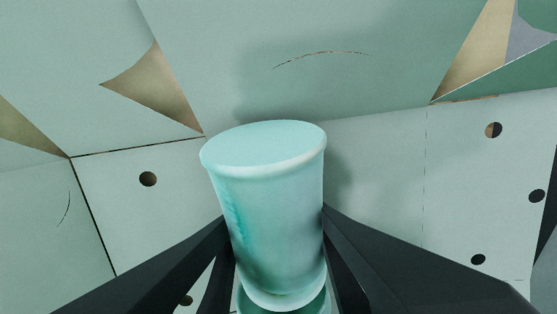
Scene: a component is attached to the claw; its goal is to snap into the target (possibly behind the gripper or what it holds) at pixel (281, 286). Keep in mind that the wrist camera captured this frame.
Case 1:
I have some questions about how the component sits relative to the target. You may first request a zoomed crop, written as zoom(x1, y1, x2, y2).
zoom(70, 14, 370, 314)
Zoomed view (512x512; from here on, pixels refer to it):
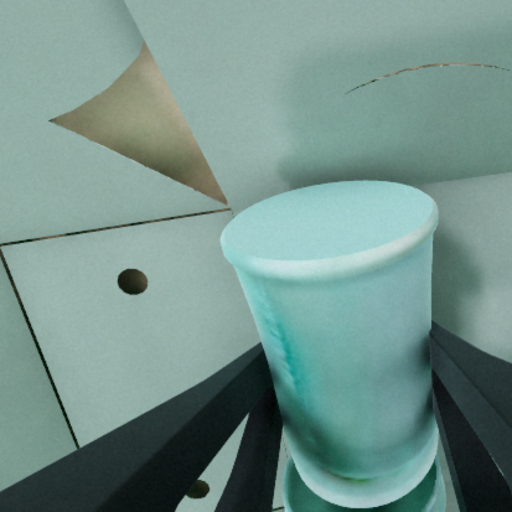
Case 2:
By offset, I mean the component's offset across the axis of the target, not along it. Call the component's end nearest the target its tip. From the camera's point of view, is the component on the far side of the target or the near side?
The far side
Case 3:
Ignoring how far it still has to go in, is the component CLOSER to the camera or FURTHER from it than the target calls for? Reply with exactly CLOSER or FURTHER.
FURTHER
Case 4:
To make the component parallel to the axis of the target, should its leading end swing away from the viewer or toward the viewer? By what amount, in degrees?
11 deg toward
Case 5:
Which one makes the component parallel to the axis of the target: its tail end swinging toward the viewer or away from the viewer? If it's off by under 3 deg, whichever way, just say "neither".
away
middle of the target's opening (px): (360, 465)
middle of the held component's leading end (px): (364, 430)
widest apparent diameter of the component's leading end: 147 px
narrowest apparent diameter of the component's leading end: 130 px
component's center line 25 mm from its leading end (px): (354, 373)
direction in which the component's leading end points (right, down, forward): [0.12, 0.89, 0.43]
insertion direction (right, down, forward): [0.13, 0.96, 0.26]
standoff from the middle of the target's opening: 10.3 mm
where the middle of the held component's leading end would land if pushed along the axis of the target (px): (368, 456)
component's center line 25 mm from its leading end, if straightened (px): (354, 363)
